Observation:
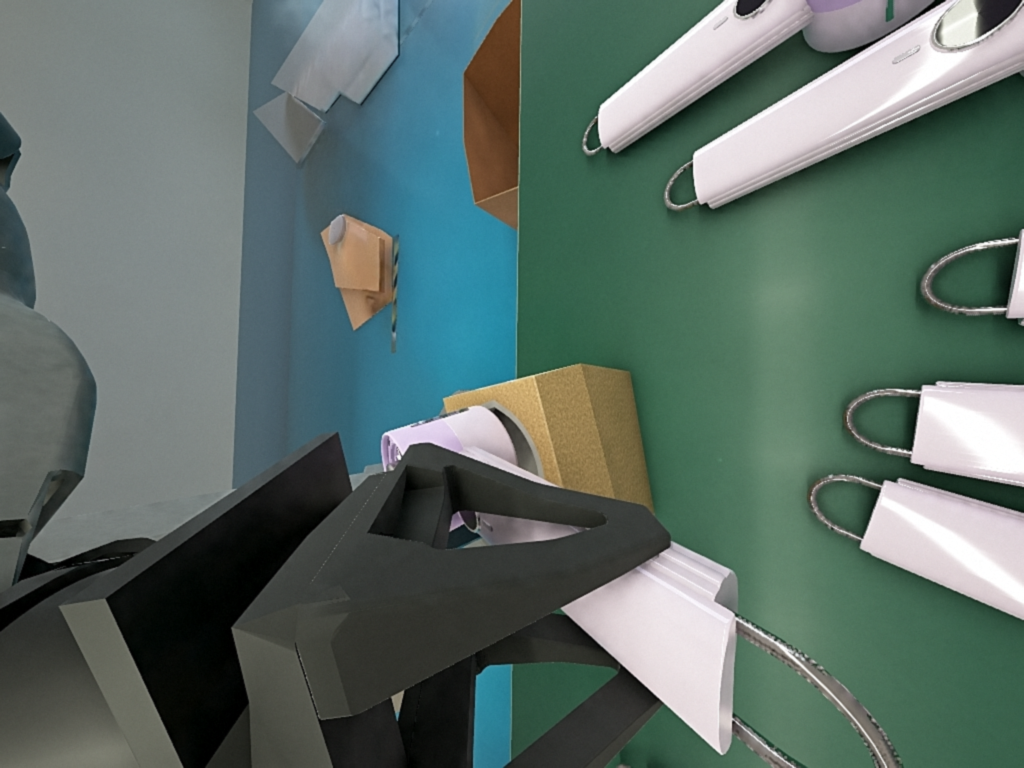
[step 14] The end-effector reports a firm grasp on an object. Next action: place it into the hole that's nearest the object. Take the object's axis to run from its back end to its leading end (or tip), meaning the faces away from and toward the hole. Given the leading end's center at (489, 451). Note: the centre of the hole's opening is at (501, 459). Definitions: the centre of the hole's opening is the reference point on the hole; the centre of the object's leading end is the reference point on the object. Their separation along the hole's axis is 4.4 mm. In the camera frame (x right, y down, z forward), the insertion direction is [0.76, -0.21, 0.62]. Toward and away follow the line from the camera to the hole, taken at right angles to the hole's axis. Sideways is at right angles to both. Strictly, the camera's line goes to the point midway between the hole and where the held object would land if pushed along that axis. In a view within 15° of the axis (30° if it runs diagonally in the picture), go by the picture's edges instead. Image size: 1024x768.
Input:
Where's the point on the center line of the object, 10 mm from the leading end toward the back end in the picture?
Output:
(476, 456)
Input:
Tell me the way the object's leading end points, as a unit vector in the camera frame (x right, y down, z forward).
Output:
[0.78, -0.22, 0.58]
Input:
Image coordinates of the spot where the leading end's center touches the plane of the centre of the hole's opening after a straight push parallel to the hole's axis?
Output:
(494, 449)
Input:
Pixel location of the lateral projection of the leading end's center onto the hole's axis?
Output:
(496, 462)
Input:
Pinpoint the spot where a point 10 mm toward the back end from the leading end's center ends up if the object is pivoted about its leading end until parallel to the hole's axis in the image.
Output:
(476, 456)
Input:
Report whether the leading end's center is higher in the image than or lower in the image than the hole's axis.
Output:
higher
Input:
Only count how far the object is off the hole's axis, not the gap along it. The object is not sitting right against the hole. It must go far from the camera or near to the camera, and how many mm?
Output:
Near to the camera, by 2.5 mm.
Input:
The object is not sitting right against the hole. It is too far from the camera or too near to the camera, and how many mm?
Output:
Too far from the camera, by 2.5 mm.
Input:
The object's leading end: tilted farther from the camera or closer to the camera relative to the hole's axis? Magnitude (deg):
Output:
closer, 2 degrees
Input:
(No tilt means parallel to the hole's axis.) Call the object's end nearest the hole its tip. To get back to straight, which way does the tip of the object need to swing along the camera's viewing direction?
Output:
Away from the camera
